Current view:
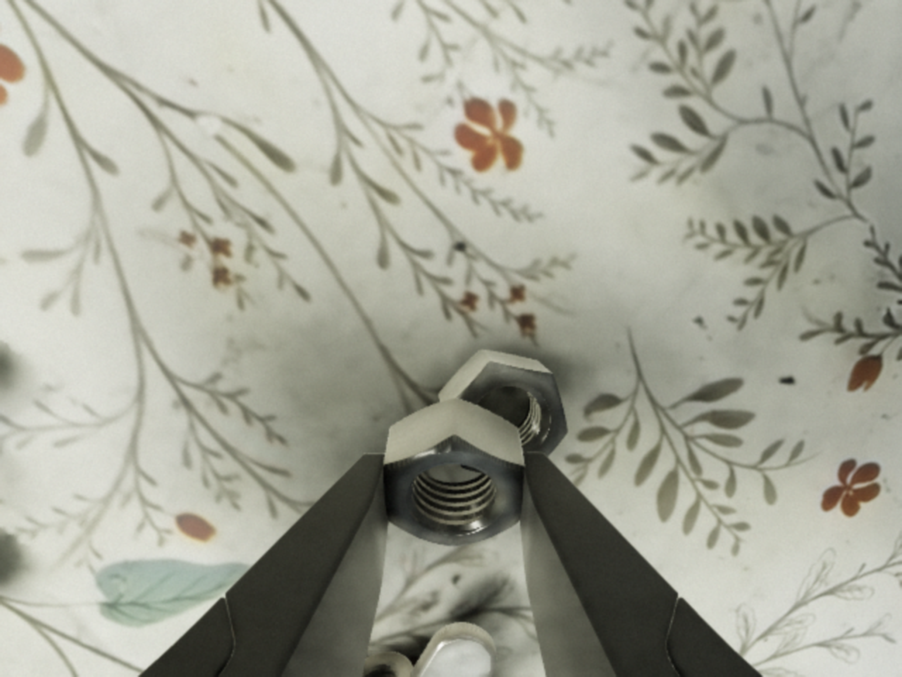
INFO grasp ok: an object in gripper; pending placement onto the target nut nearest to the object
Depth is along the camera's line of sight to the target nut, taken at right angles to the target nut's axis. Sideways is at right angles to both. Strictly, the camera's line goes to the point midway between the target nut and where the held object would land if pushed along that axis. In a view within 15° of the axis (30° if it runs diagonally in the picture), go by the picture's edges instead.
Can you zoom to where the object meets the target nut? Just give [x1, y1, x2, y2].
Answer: [230, 160, 660, 590]
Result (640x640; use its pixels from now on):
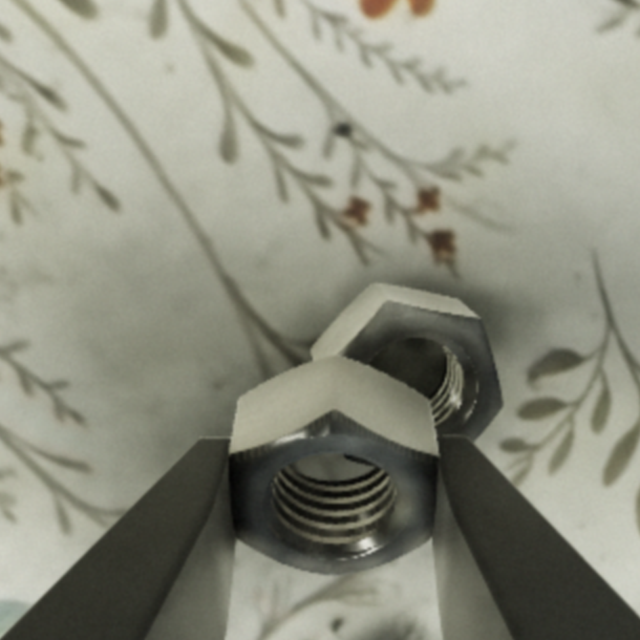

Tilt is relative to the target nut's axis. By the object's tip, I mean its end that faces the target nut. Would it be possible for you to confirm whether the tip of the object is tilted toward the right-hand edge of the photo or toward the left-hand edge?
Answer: It is tilted toward the right-hand edge.

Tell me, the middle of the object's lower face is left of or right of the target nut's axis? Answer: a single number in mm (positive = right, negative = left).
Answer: -11.6

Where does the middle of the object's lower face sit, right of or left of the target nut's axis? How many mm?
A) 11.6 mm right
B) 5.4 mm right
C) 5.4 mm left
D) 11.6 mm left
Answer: D

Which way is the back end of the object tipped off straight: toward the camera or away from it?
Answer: The back end is tipped away from the camera.
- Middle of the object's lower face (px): (333, 433)
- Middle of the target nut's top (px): (415, 393)
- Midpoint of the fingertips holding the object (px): (325, 472)
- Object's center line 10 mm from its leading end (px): (333, 494)
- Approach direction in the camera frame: [-0.13, -0.22, 0.97]
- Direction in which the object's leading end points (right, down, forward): [0.01, -0.49, 0.87]
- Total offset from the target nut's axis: 11.8 mm
